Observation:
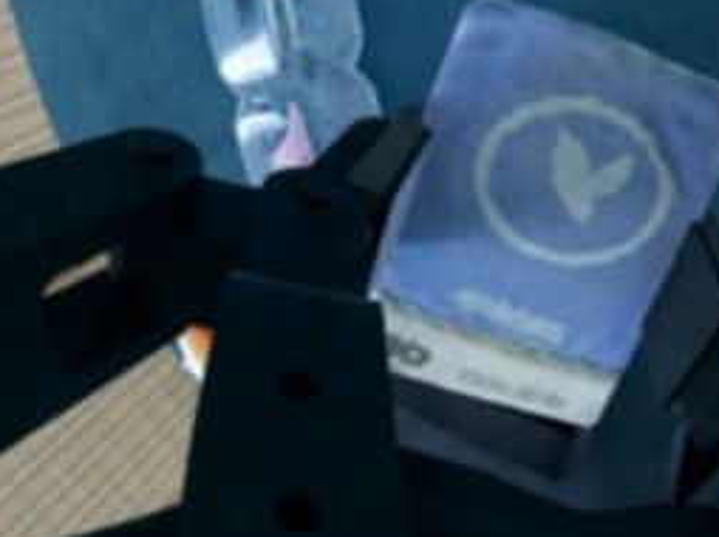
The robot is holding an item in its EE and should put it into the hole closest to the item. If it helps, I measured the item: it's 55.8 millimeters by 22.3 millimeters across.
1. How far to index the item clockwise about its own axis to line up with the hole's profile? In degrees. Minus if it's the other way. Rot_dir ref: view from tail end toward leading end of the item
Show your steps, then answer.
Across its leading end, its midline runs from (356, 329) to (586, 402)
Matched to the hole, that would run from (366, 316) to (586, 419)
So it's rolled about 14° counterclockwise
So: 14
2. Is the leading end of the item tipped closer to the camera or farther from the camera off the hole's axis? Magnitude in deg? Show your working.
Leading end at (473, 371)
50 mm back along its center line: (559, 169)
If it were straight, that would be at (544, 196)
The difference has a component of 39.9 px farther from the camera
At about 2.94 px/mm, that's 39.9 / 2.94 = 13.6 mm
Its tail end leans asin(13.6 / 50) = 16° that way, so its leading end points closer to the camera
So: 16 degrees closer
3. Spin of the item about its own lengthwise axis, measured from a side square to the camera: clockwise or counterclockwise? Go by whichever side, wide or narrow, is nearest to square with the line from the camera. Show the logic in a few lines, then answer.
Across its leading end, its midline runs from (356, 329) to (586, 402)
Square to the camera, that would run from (362, 320) to (587, 414)
So it's rolled about 9° counterclockwise
So: Counterclockwise
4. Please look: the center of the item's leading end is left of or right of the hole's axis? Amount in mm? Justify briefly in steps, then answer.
Leading end at (473, 371), hole at (466, 387)
Gap along the axis ≈ 7.3 mm
Pushed straight in, it lands at (465, 388)
Its miss has a component of 0.0 px left
Scale that way ≈ 4.44 px/mm
Offset = 0.0 / 4.44 = 0.0 mm
So: 0.0 mm
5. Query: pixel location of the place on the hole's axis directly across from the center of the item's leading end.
(473, 370)
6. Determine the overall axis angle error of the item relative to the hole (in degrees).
16
